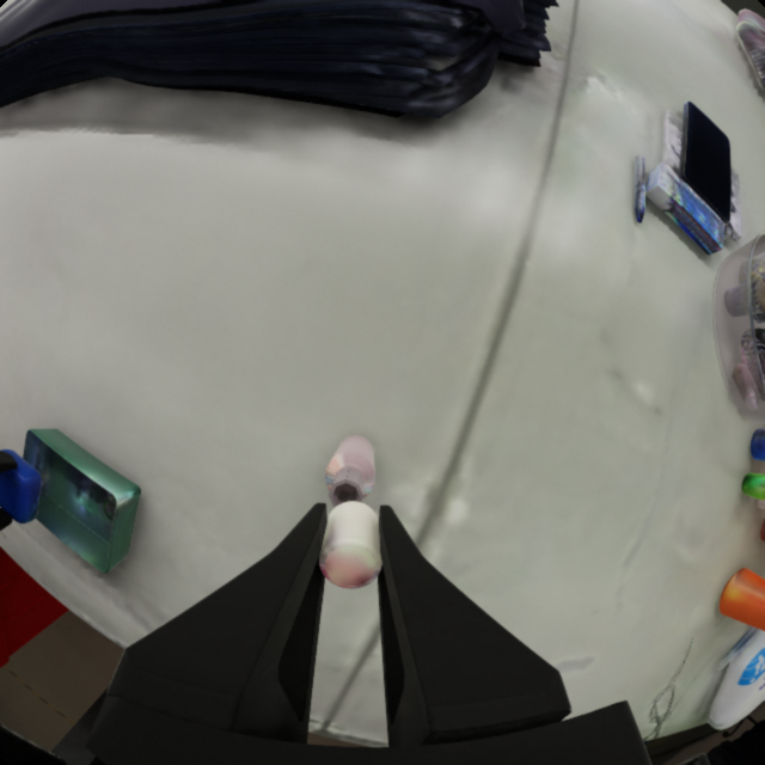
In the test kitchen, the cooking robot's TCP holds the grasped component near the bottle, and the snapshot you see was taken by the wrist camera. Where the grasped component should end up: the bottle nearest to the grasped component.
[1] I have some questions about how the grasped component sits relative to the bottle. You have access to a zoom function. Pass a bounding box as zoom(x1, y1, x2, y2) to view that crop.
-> zoom(250, 460, 410, 620)
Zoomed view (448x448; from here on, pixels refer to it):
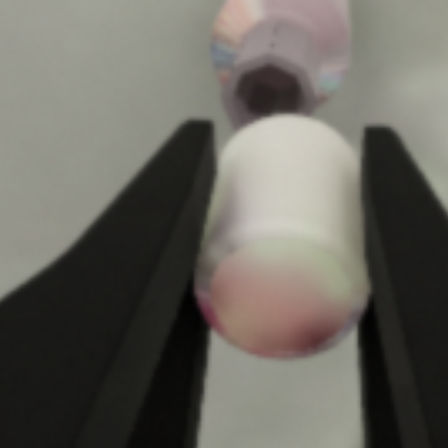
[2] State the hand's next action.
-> Swing the grasped component's tail end 7 degrees to the near side, pivoting on its leading end. Move the grasped component 4.0 mm left and 4.1 mm to the near side. Then push it straight on.
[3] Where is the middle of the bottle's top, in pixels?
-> [269, 100]
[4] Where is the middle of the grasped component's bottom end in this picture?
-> [289, 174]
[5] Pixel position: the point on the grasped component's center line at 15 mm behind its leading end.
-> [284, 239]
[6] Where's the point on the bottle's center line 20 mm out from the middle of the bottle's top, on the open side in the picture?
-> [258, 148]
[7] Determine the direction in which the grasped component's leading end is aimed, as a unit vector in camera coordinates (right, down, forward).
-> [-0.04, -0.10, 0.99]
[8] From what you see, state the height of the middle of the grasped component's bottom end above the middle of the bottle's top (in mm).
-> 15.7
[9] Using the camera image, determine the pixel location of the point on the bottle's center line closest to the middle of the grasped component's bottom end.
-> [260, 136]
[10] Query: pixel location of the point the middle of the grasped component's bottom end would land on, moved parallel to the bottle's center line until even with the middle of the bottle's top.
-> [294, 134]
